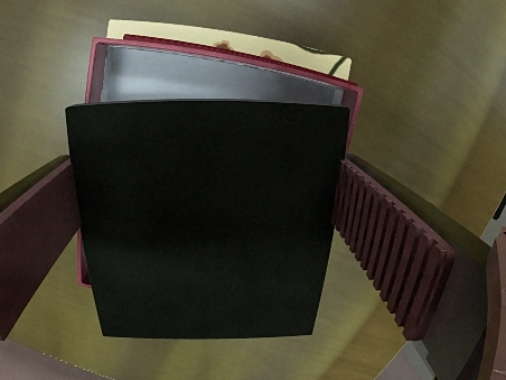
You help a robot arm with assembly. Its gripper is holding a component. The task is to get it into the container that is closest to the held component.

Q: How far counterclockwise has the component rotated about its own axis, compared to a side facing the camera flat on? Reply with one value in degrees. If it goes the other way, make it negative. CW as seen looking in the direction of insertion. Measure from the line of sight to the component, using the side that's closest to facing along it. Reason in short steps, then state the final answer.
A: Across its leading end, its midline runs from (88, 229) to (325, 228)
Square to the camera, that would run from (89, 232) to (325, 225)
So it's rolled about 1° clockwise
=> -1
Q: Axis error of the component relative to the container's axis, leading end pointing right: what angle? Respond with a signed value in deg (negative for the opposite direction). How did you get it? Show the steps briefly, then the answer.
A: Leading end at (207, 229)
10 mm back along its center line: (208, 244)
If it were straight, that would be at (207, 244)
The difference has a component of 0.1 px right
At about 3.48 px/mm, that's 0.1 / 3.48 = 0.0 mm
Its back end leans asin(0.0 / 10) = 0° that way
=> 0
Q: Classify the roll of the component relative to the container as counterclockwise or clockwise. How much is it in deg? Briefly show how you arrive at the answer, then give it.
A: Across its leading end, its midline runs from (88, 229) to (325, 228)
Matched to the container, that would run from (87, 210) to (320, 246)
So it's rolled about 10° counterclockwise
=> 10° counterclockwise
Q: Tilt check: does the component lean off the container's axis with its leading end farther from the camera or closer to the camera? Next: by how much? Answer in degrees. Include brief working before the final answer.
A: Leading end at (207, 229)
10 mm back along its center line: (208, 244)
If it were straight, that would be at (207, 244)
The difference has a component of 0.8 px farther from the camera
At about 3.08 px/mm, that's 0.8 / 3.08 = 0.3 mm
Its back end leans asin(0.3 / 10) = 2° that way, so its leading end points closer to the camera
=> 2° closer
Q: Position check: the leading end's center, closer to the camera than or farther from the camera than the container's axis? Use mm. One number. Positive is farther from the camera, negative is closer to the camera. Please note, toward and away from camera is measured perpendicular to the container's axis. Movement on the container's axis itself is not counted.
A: 10.8
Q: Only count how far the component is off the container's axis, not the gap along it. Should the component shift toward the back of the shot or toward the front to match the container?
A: Toward the front
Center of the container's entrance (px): (206, 194)
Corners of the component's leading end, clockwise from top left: (73, 103), (340, 104), (307, 321), (106, 323)
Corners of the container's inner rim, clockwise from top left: (96, 41), (359, 91), (290, 314), (80, 283)
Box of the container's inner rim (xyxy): [80, 41, 359, 314]
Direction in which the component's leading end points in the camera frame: [-0.02, -0.43, 0.90]
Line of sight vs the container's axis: 20°
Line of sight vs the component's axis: 27°
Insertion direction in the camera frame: [-0.01, -0.40, 0.91]
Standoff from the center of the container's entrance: 2.1 mm
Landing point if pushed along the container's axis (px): (207, 226)
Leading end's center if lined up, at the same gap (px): (206, 196)
